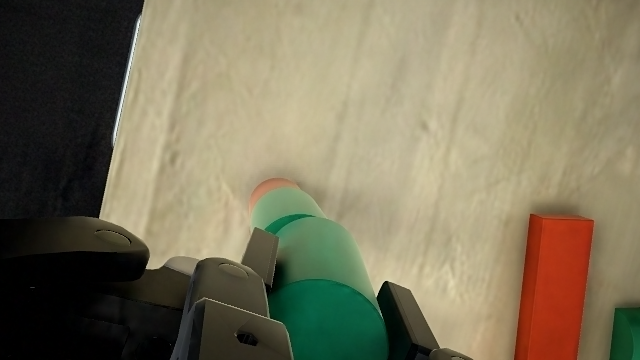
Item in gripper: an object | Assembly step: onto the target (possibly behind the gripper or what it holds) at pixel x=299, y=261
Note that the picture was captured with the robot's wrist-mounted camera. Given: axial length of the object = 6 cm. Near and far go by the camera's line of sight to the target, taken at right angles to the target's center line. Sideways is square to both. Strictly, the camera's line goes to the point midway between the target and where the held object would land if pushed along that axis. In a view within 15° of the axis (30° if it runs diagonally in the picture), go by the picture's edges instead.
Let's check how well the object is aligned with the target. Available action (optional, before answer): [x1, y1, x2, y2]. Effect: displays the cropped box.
[160, 100, 420, 360]
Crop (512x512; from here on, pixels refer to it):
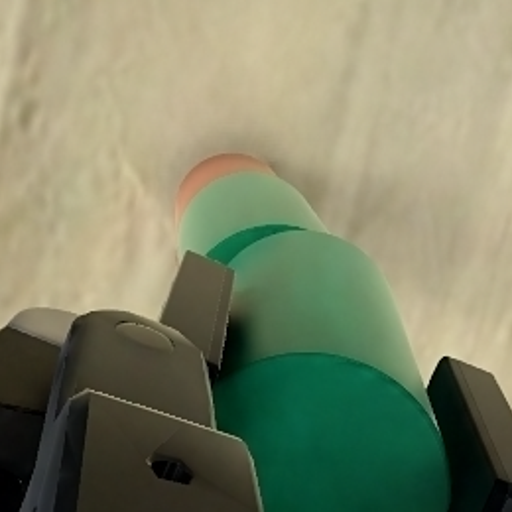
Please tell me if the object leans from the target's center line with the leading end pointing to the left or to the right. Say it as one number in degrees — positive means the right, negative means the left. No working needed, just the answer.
6.1
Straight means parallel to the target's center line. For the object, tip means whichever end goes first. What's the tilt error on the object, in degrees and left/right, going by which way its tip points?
6.1° right
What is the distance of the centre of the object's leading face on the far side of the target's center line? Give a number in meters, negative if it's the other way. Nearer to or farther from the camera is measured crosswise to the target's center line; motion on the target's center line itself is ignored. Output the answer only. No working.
0.0017
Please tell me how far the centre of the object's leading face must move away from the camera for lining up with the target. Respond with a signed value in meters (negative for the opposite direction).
-0.0017
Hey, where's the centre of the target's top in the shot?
[274, 318]
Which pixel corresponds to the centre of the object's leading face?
[301, 322]
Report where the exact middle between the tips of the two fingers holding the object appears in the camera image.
[306, 386]
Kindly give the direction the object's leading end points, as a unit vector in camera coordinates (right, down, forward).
[-0.02, -0.14, 0.99]
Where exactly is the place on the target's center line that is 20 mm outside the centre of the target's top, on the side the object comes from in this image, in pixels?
[288, 358]
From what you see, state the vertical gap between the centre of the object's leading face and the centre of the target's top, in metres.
0.0018 m
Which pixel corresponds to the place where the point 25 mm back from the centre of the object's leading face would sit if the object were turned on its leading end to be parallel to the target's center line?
[324, 375]
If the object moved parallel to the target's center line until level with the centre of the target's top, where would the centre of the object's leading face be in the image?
[300, 319]
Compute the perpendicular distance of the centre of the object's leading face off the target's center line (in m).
0.0040 m
